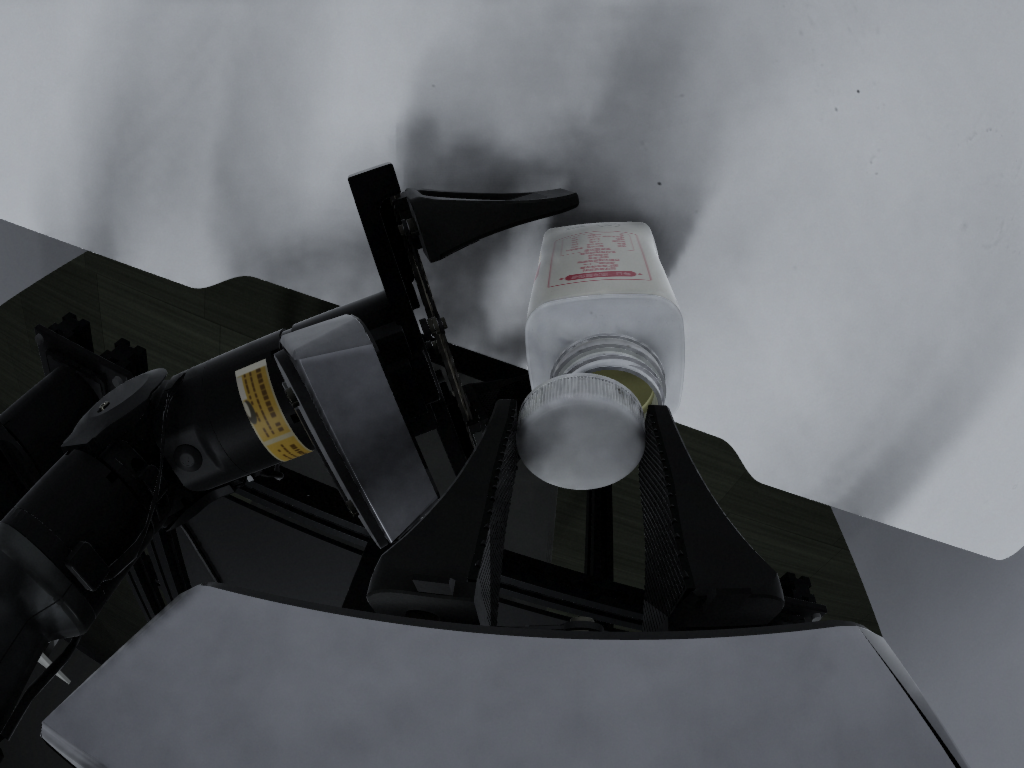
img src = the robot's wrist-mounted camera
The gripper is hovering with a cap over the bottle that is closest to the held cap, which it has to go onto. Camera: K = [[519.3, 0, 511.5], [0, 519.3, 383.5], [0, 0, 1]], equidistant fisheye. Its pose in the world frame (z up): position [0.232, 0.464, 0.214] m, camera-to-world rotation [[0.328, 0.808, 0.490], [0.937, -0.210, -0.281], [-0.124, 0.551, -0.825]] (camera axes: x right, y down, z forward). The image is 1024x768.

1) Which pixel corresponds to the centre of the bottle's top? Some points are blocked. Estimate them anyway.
(609, 413)
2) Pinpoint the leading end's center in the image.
(581, 423)
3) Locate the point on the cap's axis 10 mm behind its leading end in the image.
(581, 445)
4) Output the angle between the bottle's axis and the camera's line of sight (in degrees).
37°
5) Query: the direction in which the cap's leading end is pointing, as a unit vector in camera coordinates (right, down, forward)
[0.11, -0.60, 0.79]
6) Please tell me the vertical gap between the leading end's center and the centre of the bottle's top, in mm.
5 mm
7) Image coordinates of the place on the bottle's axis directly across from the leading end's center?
(609, 423)
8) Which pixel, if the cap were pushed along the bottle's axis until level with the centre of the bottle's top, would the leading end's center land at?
(581, 413)
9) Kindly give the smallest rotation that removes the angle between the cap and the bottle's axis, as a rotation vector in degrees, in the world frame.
[0, -4, 0]
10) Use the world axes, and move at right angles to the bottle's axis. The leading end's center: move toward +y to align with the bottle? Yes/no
yes
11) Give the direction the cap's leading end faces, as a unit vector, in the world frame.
[-0.06, 0.00, -1.00]
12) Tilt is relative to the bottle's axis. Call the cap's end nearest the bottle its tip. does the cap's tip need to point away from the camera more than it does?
yes
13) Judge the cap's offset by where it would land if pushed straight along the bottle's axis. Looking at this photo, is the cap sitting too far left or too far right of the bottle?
It's sitting too far left.
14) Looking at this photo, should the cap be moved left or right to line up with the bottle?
It should be moved right.
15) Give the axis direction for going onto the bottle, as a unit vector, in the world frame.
[0.00, 0.00, -1.00]
